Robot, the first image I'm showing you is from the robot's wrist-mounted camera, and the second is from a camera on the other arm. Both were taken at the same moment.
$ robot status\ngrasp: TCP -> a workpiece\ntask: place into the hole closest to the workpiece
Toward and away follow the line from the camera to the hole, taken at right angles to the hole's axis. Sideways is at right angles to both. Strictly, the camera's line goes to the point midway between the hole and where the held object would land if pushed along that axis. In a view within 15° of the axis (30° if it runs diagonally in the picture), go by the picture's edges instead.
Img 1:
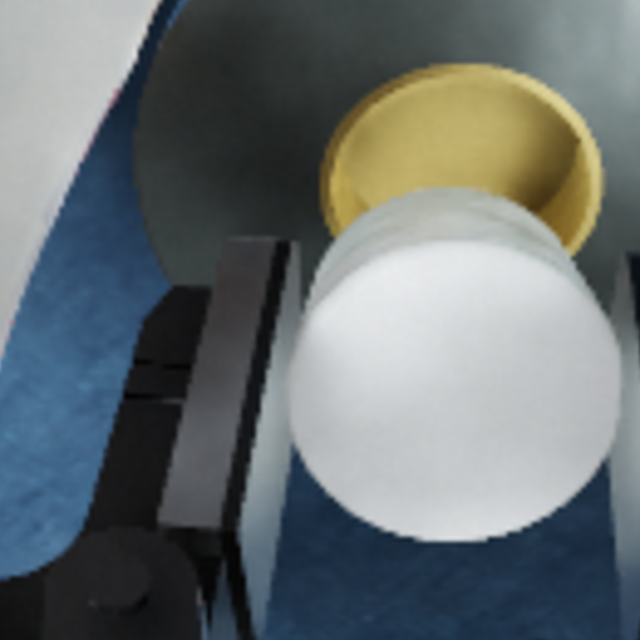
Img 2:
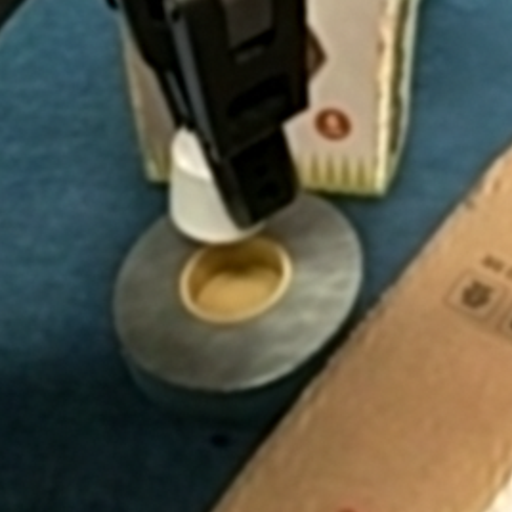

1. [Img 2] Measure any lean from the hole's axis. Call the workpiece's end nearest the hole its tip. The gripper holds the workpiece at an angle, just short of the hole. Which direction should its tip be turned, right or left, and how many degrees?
Right, 14.5 degrees

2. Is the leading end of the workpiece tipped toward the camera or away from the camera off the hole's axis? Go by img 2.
Toward

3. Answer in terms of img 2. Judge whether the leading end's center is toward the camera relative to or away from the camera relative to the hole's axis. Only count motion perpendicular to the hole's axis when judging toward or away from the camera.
Away

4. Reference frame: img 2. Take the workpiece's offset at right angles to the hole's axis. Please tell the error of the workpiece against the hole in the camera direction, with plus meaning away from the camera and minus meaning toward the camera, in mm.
+2 mm
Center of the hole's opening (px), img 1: (461, 190)
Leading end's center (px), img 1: (445, 313)
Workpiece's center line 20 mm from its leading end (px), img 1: (455, 388)
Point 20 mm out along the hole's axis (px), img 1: (465, 278)
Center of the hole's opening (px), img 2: (234, 275)
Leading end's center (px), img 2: (219, 210)
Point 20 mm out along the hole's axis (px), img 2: (225, 231)
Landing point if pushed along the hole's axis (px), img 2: (231, 271)
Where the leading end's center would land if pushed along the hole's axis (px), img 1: (442, 190)
